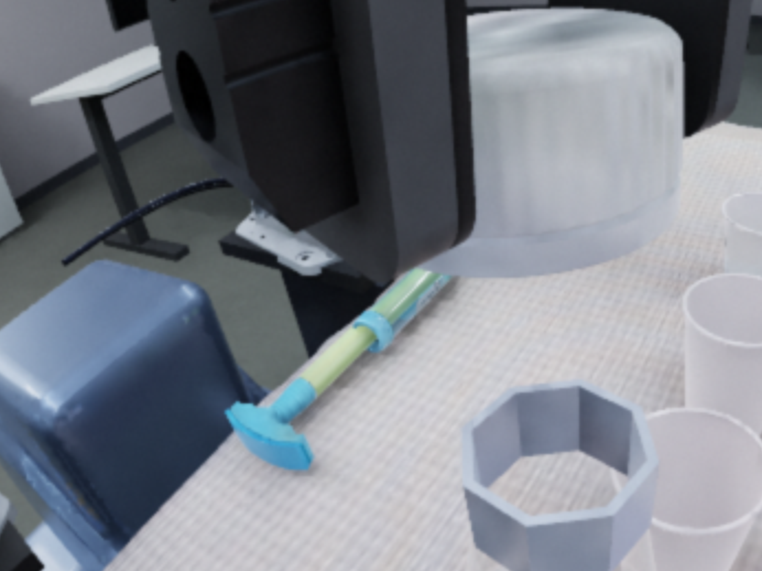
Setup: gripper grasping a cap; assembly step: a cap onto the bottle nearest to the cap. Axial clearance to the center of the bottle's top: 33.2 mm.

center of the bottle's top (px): [556, 444]
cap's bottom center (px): [521, 198]
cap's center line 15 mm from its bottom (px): [506, 50]
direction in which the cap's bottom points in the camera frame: [0.12, 0.81, 0.58]
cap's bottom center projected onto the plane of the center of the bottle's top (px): [540, 434]
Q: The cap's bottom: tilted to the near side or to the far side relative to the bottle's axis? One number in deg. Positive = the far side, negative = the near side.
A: -1
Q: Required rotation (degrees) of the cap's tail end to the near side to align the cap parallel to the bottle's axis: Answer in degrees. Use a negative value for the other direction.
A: +1
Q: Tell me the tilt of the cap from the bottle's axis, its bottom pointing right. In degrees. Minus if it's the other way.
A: 0
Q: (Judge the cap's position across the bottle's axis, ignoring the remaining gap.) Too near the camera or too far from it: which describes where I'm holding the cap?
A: Too far from it.
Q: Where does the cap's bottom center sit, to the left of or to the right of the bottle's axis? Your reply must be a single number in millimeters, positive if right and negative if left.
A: -2
